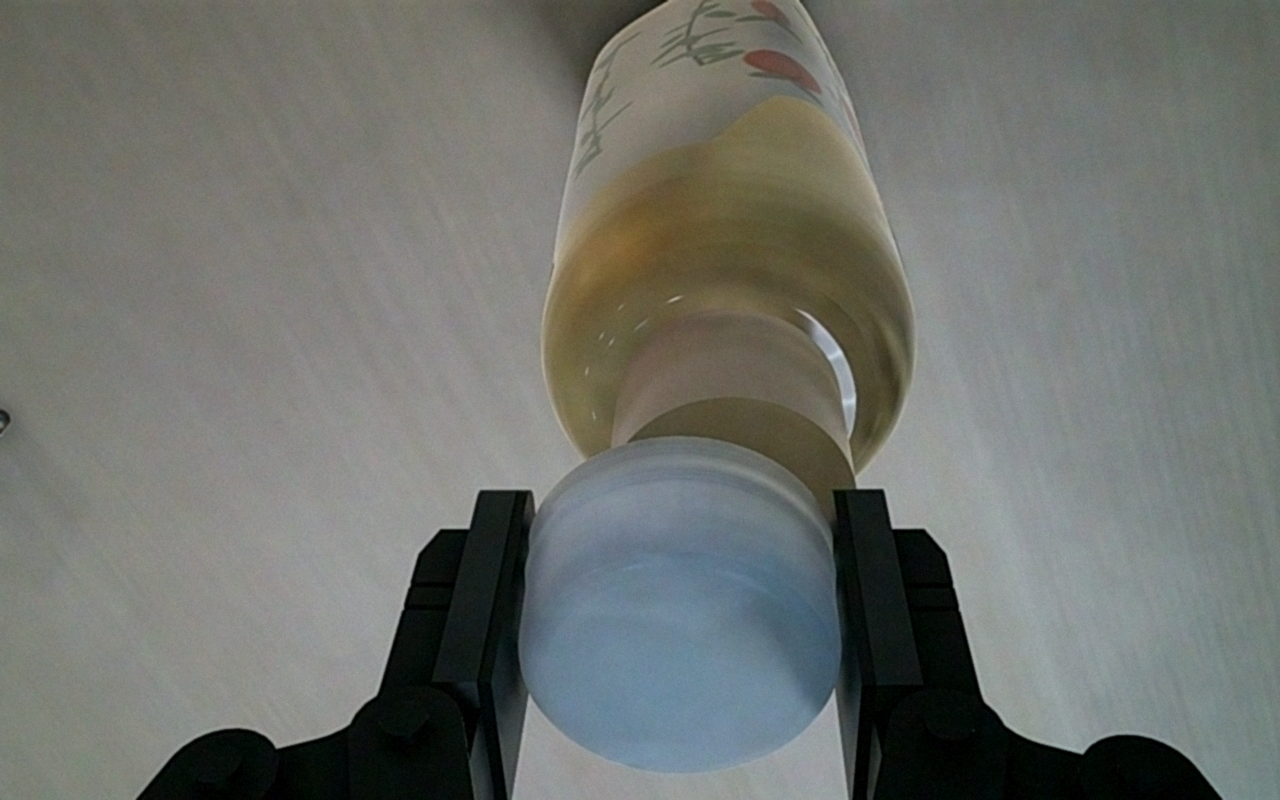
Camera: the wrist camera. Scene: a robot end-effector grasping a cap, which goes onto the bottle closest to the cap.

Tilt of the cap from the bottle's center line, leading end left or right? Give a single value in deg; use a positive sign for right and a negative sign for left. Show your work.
Leading end at (680, 560)
20 mm back along its center line: (678, 668)
If it were straight, that would be at (676, 662)
The difference has a component of 2.0 px right
At about 8.26 px/mm, that's 2.0 / 8.26 = 0.2 mm
Its tail end leans asin(0.2 / 20) = 1° that way, so its leading end points left
So: -1

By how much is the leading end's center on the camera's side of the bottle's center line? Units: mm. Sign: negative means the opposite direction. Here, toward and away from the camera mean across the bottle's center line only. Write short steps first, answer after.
Leading end at (680, 560), bottle at (730, 505)
Gap along the axis ≈ 10.2 mm
Pushed straight on, it lands at (681, 515)
Its miss has a component of 10.4 px away from the camera
Scale that way ≈ 5.81 px/mm
Offset = 10.4 / 5.81 = 1.8 mm
So: -1.8

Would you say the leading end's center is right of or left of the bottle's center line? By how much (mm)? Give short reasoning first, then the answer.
Leading end at (680, 560), bottle at (730, 505)
Gap along the axis ≈ 10.2 mm
Pushed straight on, it lands at (681, 515)
Its miss has a component of 48.3 px left
Scale that way ≈ 7.14 px/mm
Offset = 48.3 / 7.14 = 6.8 mm
So: Left, 6.8 mm

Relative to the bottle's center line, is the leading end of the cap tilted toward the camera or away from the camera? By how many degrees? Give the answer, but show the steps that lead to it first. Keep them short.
Leading end at (680, 560)
20 mm back along its center line: (678, 668)
If it were straight, that would be at (676, 662)
The difference has a component of 6.1 px away from the camera
At about 6.22 px/mm, that's 6.1 / 6.22 = 1.0 mm
Its tail end leans asin(1.0 / 20) = 3° that way, so its leading end points toward the camera
So: Toward, 3°
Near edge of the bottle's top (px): (732, 396)
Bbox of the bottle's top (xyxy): [605, 397, 857, 603]
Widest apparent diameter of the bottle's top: 253 px
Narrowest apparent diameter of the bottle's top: 205 px
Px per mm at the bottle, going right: 7.2
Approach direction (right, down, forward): [0.05, -0.51, 0.86]
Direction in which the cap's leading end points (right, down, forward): [0.03, -0.56, 0.83]
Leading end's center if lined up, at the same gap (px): (731, 550)
